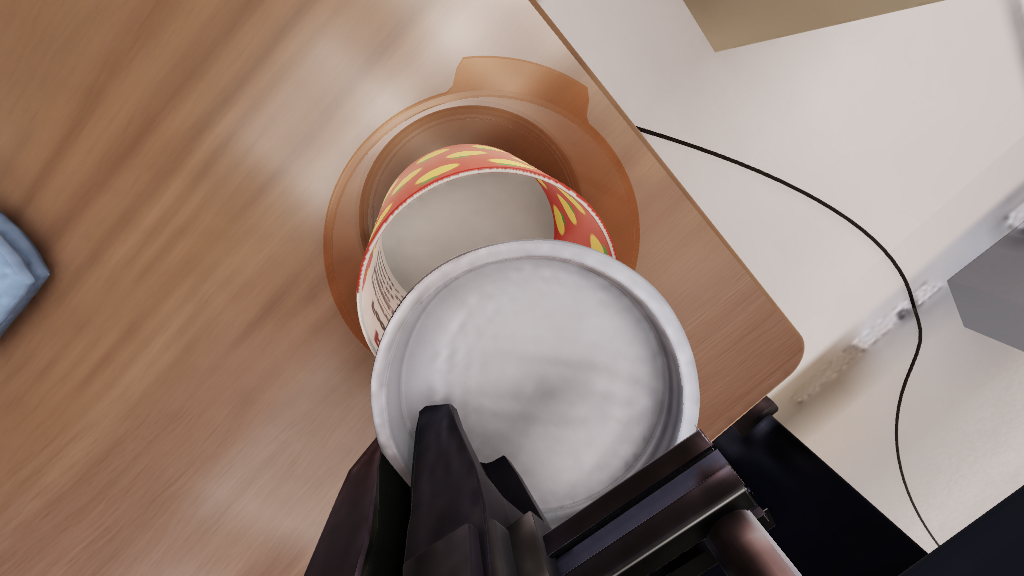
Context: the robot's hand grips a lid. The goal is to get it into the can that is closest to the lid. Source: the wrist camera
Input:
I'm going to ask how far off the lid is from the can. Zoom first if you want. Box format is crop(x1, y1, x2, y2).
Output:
crop(190, 10, 750, 570)
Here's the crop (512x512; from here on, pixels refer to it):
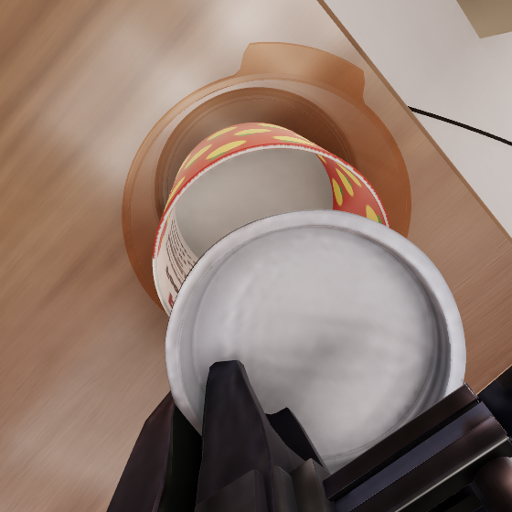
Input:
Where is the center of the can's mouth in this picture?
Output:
(279, 267)
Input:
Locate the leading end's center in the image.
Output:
(312, 343)
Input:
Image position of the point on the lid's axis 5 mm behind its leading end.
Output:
(313, 351)
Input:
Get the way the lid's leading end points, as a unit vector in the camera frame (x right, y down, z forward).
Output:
[0.01, -0.14, 0.99]
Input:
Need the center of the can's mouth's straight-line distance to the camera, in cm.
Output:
10.1 cm
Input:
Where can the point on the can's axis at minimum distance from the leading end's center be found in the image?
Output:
(288, 292)
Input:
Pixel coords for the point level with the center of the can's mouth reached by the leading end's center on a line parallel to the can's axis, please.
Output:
(300, 314)
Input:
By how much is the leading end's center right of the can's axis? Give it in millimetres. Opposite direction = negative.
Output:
0.8
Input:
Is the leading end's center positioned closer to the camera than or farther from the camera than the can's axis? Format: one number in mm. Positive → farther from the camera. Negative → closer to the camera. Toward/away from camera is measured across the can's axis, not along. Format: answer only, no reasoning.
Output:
16.0
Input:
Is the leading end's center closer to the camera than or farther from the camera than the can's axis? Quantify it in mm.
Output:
Farther, 16.0 mm
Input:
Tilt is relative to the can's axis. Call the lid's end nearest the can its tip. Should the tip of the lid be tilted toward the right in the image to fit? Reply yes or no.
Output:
no
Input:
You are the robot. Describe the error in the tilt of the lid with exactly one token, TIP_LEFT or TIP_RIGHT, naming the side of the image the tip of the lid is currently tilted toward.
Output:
TIP_RIGHT
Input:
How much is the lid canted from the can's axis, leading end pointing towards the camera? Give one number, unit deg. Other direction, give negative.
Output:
-18.5
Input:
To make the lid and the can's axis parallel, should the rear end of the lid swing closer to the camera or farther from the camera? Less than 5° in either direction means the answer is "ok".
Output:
Farther
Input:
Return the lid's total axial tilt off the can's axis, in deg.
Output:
19.4°
